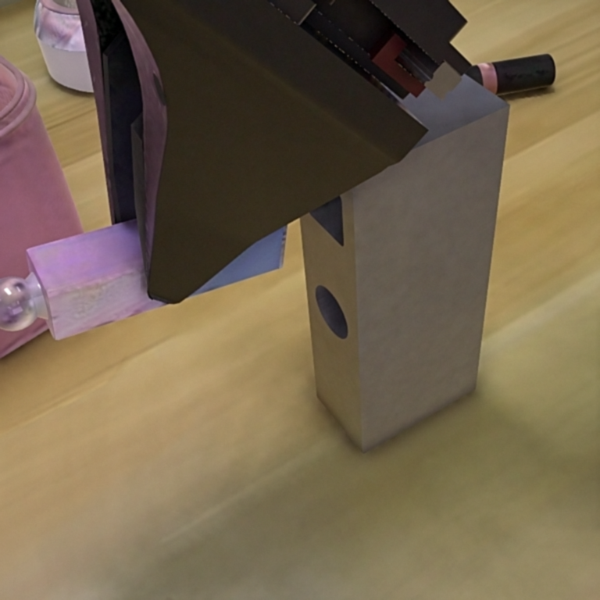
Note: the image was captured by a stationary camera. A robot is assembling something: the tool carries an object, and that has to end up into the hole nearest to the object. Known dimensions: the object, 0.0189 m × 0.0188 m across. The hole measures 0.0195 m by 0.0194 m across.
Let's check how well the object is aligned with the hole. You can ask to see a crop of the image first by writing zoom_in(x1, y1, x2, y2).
zoom_in(80, 70, 450, 440)
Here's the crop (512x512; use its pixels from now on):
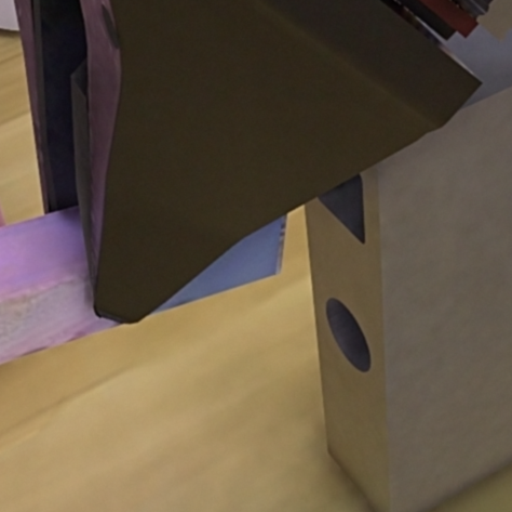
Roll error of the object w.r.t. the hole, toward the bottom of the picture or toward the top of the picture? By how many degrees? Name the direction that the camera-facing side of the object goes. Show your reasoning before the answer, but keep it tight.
Across its leading end, its midline runs from (245,189) to (285,243)
Matched to the hole, that would run from (244,192) to (285,240)
So it's rolled about 5° toward the bottom of the picture
Answer: 5° down
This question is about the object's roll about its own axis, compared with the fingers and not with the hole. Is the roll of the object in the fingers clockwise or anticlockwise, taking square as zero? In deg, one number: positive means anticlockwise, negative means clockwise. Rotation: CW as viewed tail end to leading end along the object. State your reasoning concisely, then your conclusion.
Across its leading end, its midline runs from (245,189) to (285,243)
Square in the fingers, that would run from (245,188) to (285,244)
So it's rolled about 0°
Answer: 0
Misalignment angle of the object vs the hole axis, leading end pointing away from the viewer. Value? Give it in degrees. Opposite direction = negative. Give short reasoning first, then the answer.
If it were straight, the object would be seen about 71° from end-on
It's seen about 68° from end-on
Its tail end leans 71 - 68 = 3° toward the viewer, so its leading end points away from the viewer
Answer: 3
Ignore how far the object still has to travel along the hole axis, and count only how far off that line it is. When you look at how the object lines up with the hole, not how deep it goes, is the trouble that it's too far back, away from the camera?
Yes
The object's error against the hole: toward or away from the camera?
Away
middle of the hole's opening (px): (337,186)
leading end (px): (264,215)
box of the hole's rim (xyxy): [309, 126, 365, 247]
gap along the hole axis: 14.0 mm
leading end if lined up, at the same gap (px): (280,213)
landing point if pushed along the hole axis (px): (320,190)
